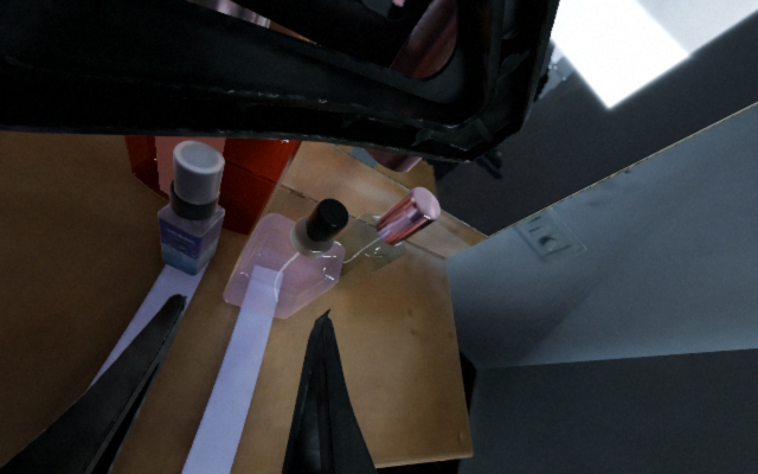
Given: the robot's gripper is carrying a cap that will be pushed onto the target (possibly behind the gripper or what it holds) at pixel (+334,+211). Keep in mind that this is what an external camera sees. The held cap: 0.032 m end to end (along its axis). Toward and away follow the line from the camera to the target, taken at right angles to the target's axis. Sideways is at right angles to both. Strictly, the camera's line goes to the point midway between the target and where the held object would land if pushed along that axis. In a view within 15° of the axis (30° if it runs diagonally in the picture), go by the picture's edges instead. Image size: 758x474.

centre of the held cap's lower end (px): (385, 143)
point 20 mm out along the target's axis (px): (368, 173)
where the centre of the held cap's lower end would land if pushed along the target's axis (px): (338, 198)
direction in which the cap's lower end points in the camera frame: [-0.58, 0.44, 0.69]

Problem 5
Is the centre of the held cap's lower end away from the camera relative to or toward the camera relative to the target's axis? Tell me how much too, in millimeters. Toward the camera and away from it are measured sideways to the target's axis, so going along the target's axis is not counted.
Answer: 6.1 mm away
